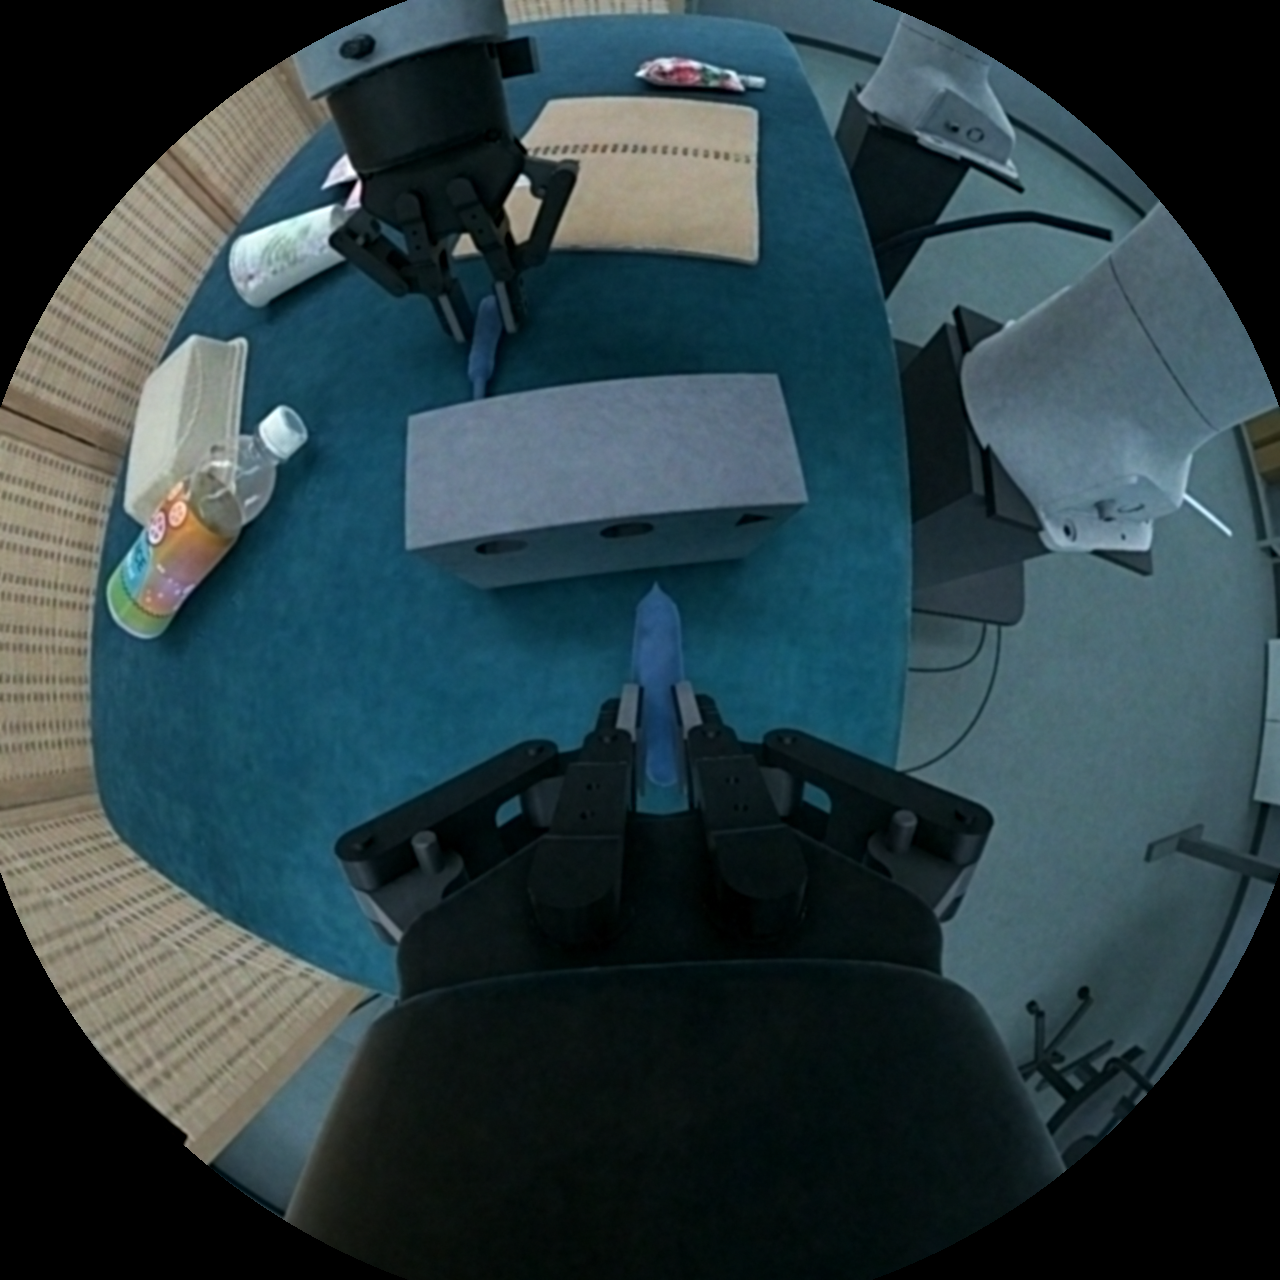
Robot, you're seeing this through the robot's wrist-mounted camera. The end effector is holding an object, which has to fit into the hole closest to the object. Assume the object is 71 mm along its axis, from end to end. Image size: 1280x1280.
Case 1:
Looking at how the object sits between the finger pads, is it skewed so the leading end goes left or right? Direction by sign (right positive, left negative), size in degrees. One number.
2
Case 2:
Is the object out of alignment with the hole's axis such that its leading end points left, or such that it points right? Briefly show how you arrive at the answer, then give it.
Leading end at [655, 580]
50 mm back along its center line: [658, 727]
If it were straight, that would be at [674, 730]
The difference has a component of 15.5 px left
At about 2.97 px/mm, that's 15.5 / 2.97 = 5.2 mm
Its rear end leans asin(5.2 / 50) = 6° that way, so its leading end points right
Answer: right
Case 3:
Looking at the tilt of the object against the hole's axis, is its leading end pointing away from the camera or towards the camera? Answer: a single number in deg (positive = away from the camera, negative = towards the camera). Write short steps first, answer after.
If it were straight, the object would be seen about 81° from end-on
It's seen about 88° from end-on
Its rear end leans 88 - 81 = 7° away from the camera, so its leading end points towards the camera
Answer: -7
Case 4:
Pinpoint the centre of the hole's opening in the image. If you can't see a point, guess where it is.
[627, 530]
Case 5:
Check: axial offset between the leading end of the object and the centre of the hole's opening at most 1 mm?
no
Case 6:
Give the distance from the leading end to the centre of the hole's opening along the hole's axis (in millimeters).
18.3 mm
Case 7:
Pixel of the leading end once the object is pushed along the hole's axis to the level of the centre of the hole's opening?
[648, 528]
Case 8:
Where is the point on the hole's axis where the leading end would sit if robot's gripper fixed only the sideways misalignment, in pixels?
[634, 583]
